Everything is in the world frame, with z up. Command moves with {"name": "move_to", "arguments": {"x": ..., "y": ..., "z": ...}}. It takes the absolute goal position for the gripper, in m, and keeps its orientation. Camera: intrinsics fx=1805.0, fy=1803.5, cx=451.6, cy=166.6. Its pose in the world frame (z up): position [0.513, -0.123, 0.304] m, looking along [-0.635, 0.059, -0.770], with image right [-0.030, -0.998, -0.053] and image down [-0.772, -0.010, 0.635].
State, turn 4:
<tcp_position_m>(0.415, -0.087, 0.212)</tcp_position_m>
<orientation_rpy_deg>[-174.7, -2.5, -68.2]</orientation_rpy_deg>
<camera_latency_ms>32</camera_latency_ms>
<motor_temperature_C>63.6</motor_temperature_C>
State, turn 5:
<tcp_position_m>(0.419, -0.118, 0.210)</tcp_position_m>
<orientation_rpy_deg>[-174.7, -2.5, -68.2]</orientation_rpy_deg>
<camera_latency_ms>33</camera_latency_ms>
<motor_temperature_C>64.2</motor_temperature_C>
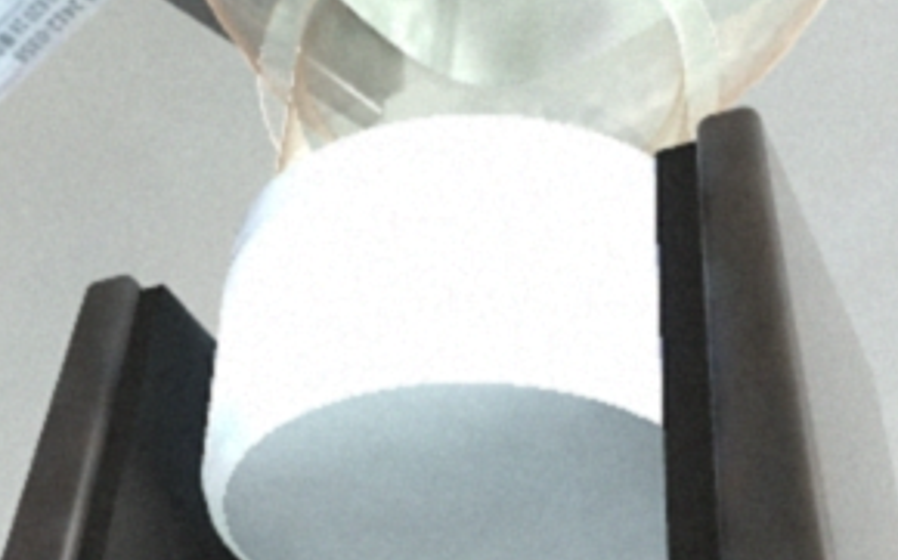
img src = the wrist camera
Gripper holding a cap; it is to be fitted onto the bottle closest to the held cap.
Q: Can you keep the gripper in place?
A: {"name": "move_to", "arguments": {"x": 0.419, "y": -0.118, "z": 0.210}}
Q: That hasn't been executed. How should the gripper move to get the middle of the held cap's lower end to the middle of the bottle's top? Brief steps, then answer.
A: Now at (0.419, -0.118, 0.210)
Move by (0.000, 0.000, -0.003)
x: 0.419 + 0.000 = 0.419
y: -0.118 + 0.000 = -0.118
z: 0.210 - 0.003 = 0.207
=> {"name": "move_to", "arguments": {"x": 0.419, "y": -0.118, "z": 0.207}}
